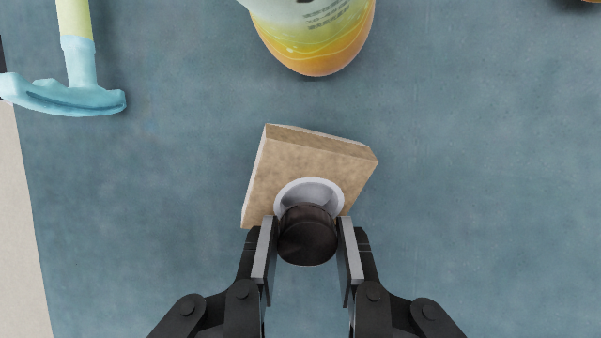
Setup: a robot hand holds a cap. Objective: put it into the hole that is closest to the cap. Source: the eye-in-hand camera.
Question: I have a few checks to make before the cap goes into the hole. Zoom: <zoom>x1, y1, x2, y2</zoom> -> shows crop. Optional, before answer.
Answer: <zoom>250, 150, 400, 300</zoom>
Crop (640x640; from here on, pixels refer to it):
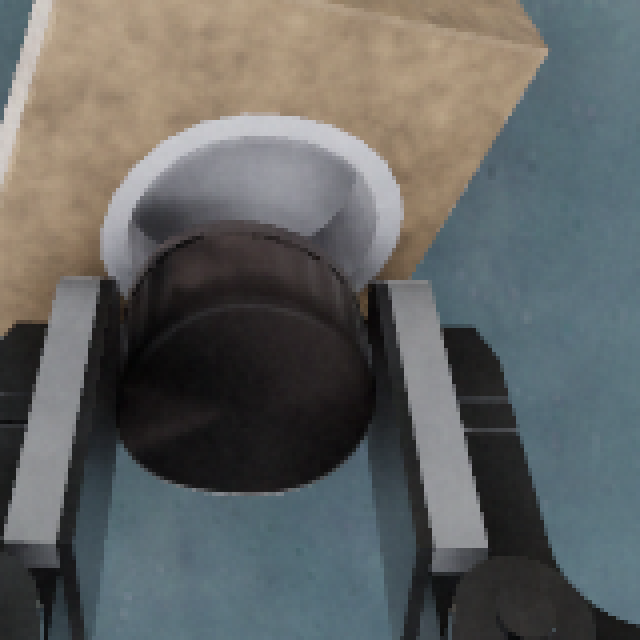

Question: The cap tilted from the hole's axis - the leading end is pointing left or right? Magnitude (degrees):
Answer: 5° right

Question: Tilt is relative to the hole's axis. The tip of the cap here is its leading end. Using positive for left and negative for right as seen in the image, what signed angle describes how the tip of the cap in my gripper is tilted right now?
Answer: -5°

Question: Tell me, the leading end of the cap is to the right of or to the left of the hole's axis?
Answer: left

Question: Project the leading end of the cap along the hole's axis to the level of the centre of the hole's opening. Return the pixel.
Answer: (234, 292)

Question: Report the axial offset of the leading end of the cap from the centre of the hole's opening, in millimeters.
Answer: 4.9

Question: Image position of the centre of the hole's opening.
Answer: (250, 234)

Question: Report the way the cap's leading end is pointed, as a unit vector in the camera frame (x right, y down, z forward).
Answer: [0.00, -0.39, 0.92]

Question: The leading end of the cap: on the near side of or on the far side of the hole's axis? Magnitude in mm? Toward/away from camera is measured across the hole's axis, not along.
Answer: 10.3 mm to the far side

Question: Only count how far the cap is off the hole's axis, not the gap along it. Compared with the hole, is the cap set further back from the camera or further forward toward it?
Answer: Further back

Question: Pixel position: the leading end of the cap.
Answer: (239, 322)

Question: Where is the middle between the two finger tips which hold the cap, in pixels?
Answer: (244, 367)

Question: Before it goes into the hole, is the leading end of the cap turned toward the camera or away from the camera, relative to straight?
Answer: away

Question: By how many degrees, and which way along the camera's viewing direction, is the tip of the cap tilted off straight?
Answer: 15° away from the camera

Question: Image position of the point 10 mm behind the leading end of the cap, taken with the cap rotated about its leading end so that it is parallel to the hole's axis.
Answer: (251, 386)
